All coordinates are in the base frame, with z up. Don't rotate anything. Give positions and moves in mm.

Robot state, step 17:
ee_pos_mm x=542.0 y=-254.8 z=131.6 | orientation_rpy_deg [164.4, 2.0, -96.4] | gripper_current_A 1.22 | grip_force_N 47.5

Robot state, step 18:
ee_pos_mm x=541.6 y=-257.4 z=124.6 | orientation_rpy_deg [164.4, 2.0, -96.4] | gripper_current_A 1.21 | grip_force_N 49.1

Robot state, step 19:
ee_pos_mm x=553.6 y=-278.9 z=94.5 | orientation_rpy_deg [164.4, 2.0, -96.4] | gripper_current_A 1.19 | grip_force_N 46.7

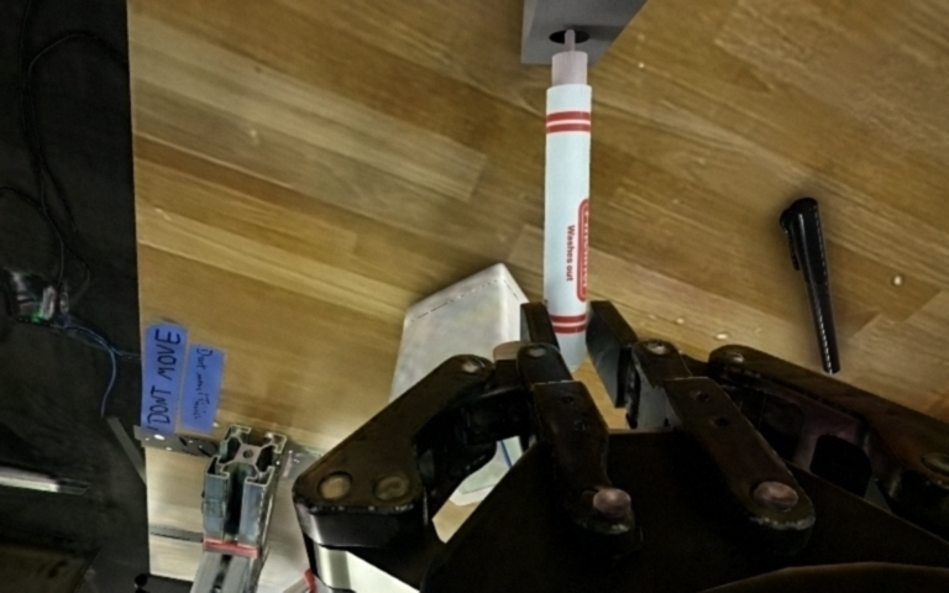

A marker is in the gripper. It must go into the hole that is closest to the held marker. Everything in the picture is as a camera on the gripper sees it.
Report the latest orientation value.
[164.4, 2.0, -96.4]
